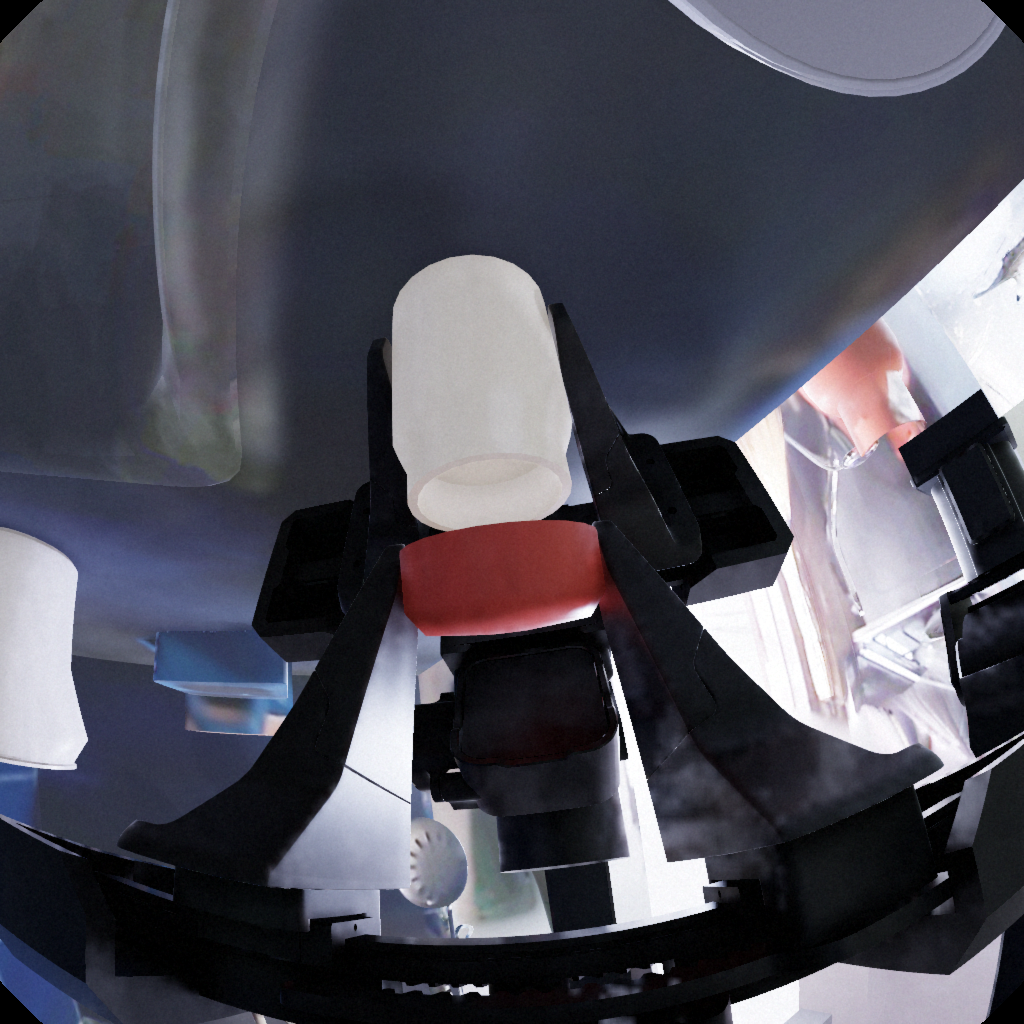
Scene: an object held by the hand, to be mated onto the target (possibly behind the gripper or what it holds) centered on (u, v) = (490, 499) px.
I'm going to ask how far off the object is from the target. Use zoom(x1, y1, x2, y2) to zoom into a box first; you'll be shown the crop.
zoom(340, 390, 700, 750)
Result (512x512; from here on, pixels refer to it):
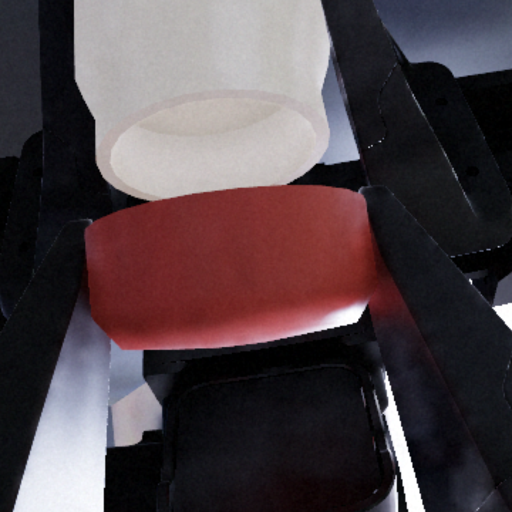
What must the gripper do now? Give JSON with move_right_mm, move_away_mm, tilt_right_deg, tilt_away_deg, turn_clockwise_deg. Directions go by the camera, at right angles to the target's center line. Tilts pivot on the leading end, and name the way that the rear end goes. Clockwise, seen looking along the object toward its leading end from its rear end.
{"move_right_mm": -0.5, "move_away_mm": -6.6, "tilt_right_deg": 0, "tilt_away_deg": -11, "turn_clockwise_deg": 0}
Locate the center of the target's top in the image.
[213, 155]
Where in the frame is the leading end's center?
[225, 223]
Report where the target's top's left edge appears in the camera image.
[97, 170]
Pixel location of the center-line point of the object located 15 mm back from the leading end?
[238, 324]
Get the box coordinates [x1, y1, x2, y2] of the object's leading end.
[84, 184, 366, 250]
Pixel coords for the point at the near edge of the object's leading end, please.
[221, 189]
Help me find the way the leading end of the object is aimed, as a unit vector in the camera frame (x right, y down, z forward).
[-0.12, -0.96, 0.26]
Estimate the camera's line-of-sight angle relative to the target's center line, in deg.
62°
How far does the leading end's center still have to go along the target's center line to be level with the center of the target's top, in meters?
0.0080 m
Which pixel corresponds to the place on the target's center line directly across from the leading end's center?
[220, 206]
